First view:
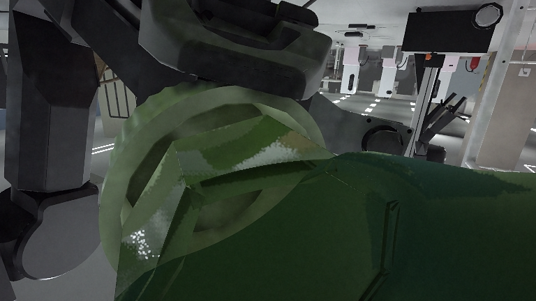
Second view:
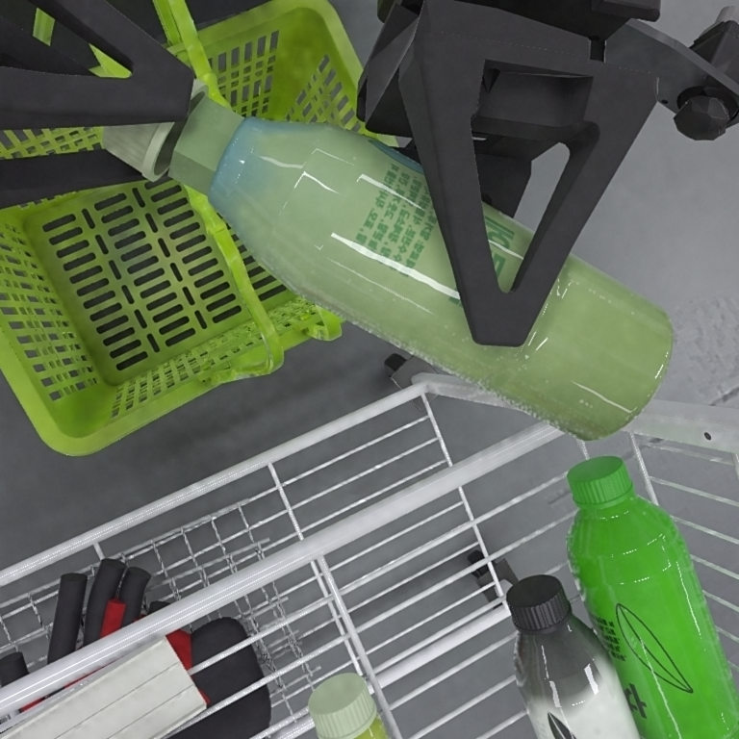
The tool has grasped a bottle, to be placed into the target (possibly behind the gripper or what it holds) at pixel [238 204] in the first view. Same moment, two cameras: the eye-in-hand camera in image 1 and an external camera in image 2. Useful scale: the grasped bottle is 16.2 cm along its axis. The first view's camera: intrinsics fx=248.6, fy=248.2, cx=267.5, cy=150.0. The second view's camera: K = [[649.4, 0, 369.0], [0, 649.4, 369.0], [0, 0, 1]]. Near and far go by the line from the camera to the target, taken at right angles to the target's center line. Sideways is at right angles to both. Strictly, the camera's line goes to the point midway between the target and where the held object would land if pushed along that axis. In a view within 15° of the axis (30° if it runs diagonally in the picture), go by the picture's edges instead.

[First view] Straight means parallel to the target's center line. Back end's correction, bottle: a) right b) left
a
